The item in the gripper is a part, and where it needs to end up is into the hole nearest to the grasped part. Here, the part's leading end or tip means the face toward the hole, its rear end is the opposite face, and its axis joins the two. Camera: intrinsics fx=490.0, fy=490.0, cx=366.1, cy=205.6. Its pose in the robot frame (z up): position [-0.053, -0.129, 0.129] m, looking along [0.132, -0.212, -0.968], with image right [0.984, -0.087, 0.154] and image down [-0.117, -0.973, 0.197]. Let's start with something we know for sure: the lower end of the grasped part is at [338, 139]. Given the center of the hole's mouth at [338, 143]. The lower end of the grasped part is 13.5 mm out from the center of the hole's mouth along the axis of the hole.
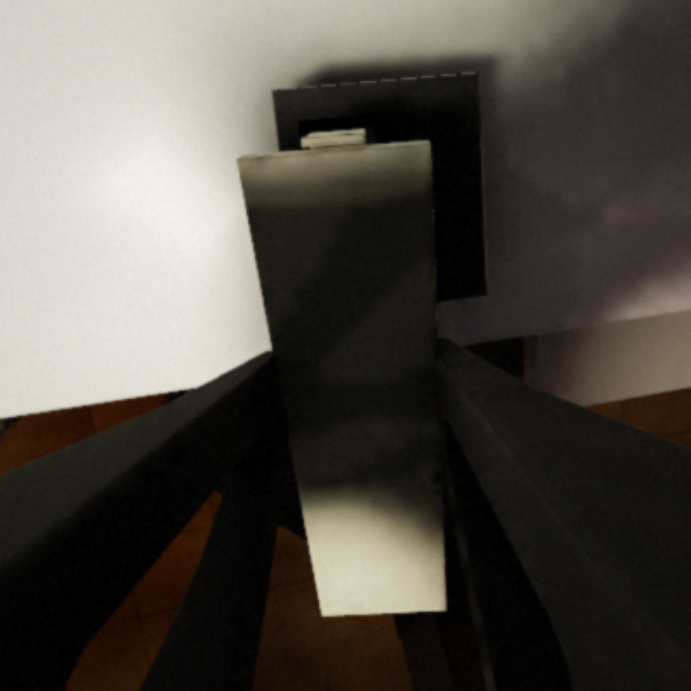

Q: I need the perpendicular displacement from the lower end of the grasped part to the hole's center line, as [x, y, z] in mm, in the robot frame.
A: [1.1, -1.8, 0.0]
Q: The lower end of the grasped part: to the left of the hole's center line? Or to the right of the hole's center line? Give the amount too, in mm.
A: 1 mm left
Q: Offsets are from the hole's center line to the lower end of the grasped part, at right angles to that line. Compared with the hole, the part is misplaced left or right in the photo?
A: Left
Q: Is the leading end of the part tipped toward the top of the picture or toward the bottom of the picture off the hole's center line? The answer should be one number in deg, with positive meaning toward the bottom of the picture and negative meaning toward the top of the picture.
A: -10
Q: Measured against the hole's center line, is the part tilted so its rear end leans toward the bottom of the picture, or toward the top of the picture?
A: Down
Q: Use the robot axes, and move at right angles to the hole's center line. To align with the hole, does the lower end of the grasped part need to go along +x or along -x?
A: +x
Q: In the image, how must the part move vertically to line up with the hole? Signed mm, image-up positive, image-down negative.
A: -2 mm
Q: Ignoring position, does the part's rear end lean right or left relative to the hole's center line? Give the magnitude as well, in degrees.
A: 9° left
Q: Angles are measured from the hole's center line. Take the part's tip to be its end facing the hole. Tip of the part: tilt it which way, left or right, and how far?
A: 9° to the left
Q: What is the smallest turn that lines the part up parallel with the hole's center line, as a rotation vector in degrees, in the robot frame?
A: [-10, 10, 0]
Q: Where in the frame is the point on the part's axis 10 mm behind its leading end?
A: [334, 155]
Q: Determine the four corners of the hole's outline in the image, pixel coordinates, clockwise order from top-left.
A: [298, 121], [372, 114], [376, 163], [304, 171]
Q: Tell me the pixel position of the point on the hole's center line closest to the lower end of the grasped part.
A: [345, 148]
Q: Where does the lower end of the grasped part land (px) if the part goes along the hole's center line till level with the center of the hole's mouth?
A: [331, 134]
